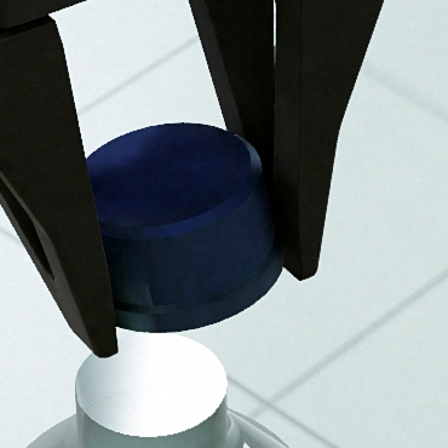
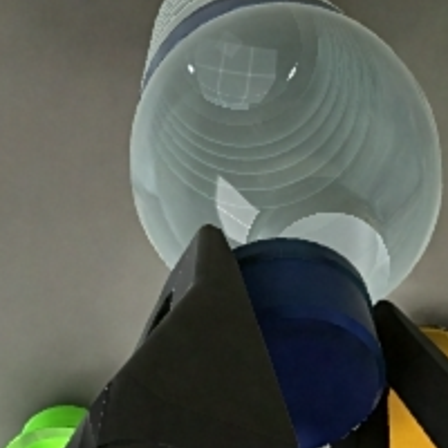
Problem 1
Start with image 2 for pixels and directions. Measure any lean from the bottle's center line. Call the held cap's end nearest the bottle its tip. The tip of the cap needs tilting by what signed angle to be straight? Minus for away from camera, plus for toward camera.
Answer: -10.6°
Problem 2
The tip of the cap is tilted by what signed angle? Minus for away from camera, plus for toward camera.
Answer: +10.6°
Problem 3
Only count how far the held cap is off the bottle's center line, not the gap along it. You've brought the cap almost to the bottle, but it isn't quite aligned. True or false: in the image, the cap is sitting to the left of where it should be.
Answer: True
